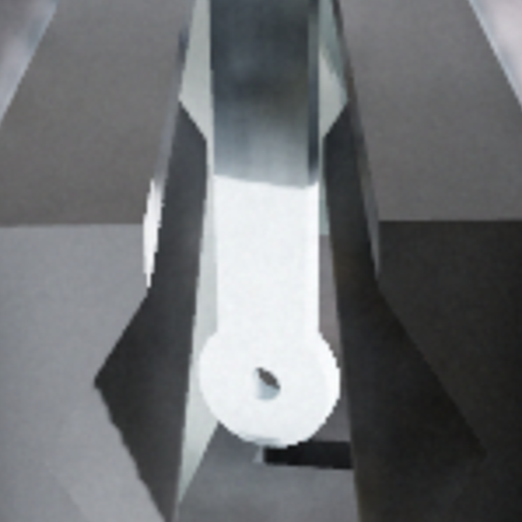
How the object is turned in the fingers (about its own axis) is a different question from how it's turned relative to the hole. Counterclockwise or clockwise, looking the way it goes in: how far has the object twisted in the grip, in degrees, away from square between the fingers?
clockwise, 22.0 degrees
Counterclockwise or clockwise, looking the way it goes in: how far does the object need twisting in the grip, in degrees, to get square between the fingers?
counterclockwise, 22.0 degrees
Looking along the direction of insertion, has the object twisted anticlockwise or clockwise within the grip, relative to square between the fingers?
clockwise
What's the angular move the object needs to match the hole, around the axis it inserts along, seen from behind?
11.8 degrees counterclockwise
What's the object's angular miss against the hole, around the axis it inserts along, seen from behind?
11.8 degrees clockwise
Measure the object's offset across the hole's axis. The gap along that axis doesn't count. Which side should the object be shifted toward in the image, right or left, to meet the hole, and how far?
Right, 6 mm
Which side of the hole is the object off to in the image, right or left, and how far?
Left, 6 mm
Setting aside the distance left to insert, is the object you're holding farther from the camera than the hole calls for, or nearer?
Farther
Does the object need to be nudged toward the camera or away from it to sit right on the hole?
Toward it
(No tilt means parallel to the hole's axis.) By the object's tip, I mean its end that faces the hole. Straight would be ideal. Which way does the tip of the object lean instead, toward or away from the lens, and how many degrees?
Away from the lens, 4.3°
